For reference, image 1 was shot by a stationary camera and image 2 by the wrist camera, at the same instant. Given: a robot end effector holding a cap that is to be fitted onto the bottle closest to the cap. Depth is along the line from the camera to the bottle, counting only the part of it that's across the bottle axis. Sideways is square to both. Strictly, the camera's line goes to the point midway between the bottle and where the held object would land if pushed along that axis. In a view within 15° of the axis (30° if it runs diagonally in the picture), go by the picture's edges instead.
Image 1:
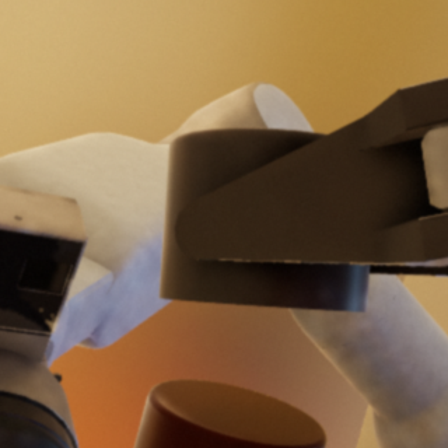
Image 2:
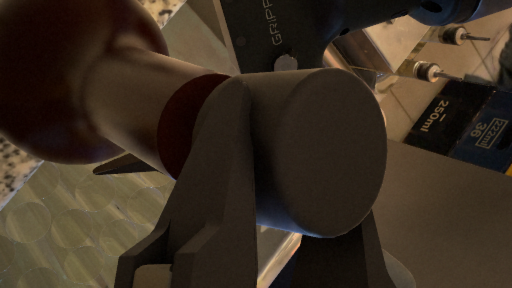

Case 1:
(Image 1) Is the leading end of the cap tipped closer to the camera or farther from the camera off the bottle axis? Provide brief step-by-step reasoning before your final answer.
If it were straight, the cap would be seen about 80° from end-on
It's seen about 89° from end-on
Its back end leans 89 - 80 = 9° farther from the camera, so its leading end points closer to the camera
So: Closer
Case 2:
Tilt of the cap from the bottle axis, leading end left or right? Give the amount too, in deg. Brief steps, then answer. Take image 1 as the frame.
Leading end at (262, 304)
20 mm back along its center line: (271, 171)
If it were straight, that would be at (296, 174)
The difference has a component of 25.6 px left
At about 6.77 px/mm, that's 25.6 / 6.77 = 3.8 mm
Its back end leans asin(3.8 / 20) = 11° that way, so its leading end points right
So: Right, 11°
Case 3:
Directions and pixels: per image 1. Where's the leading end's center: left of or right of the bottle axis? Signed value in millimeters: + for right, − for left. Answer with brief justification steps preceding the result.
Leading end at (262, 304), bottle at (238, 410)
Gap along the axis ≈ 16.6 mm
Pushed straight on, it lands at (235, 408)
Its miss has a component of 3.7 px left
Scale that way ≈ 6.59 px/mm
Offset = 3.7 / 6.59 = 0.6 mm
So: -0.6
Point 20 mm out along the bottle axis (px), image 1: (271, 284)
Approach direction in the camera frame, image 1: [-0.24, 0.96, 0.16]
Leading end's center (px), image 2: (251, 147)
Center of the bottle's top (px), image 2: (214, 133)
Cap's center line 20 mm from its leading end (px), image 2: (322, 152)
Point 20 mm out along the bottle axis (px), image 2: (259, 153)
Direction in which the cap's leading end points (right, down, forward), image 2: [-0.66, -0.04, 0.75]
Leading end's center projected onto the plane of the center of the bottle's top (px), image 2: (215, 131)
